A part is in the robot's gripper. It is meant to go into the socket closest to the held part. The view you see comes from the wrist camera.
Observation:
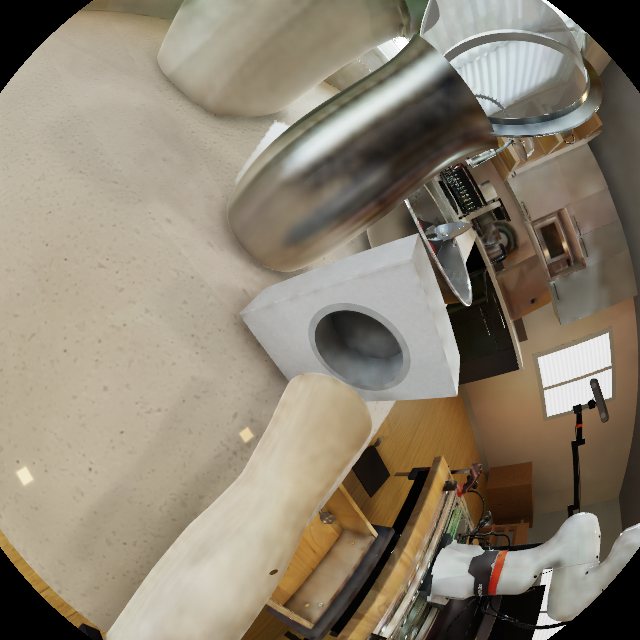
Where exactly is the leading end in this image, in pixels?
(333, 402)

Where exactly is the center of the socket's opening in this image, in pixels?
(357, 352)

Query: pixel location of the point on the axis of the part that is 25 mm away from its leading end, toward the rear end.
(307, 446)

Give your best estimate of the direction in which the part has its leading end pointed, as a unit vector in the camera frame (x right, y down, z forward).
[0.46, -0.57, 0.69]

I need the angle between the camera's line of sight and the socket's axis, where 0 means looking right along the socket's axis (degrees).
48

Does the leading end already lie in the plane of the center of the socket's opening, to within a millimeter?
No

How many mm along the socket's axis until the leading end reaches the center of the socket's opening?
20 mm

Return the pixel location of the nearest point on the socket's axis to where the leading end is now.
(342, 384)

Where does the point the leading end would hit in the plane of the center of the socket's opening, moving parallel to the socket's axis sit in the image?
(348, 372)

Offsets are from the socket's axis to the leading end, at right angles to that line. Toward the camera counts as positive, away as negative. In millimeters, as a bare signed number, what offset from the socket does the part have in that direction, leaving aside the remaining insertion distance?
-17

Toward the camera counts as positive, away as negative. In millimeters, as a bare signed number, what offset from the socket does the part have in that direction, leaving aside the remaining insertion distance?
-17

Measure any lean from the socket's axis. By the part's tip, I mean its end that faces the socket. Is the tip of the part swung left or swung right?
It's swung right.

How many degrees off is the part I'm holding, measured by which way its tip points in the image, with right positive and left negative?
3°

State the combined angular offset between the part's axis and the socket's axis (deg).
3
